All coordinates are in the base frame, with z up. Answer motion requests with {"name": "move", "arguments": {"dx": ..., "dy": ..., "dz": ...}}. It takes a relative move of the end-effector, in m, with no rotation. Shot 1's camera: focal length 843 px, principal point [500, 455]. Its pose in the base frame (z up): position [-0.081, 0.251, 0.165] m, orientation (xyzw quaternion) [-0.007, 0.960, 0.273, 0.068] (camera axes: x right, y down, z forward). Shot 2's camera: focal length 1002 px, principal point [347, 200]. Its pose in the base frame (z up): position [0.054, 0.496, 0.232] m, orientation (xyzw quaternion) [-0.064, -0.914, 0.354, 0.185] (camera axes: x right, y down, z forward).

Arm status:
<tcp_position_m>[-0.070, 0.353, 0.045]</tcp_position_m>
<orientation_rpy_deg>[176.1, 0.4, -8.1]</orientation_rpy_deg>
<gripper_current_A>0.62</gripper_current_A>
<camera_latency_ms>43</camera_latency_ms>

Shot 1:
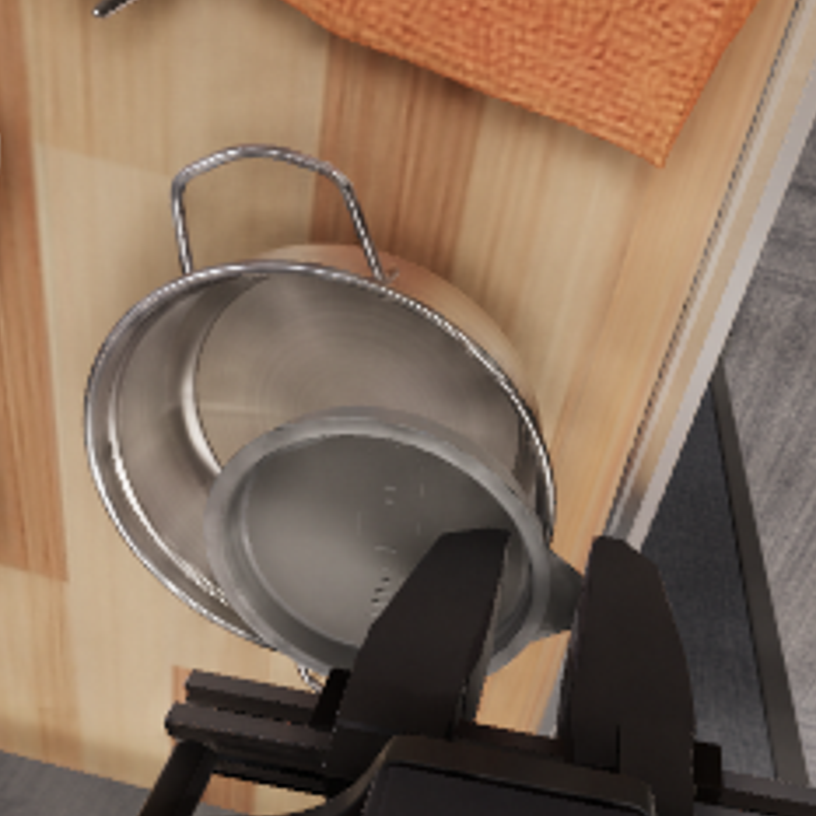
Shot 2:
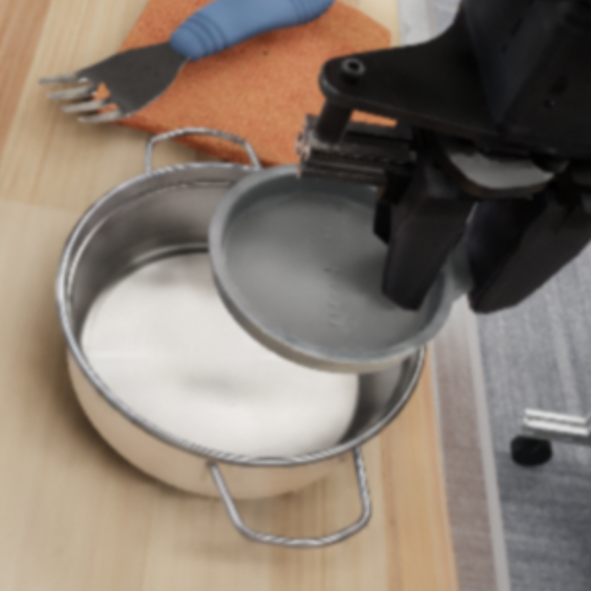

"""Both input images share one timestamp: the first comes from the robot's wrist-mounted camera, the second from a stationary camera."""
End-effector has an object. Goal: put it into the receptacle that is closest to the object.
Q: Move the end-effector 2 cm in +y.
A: {"name": "move", "arguments": {"dx": 0.000, "dy": 0.020, "dz": 0.000}}
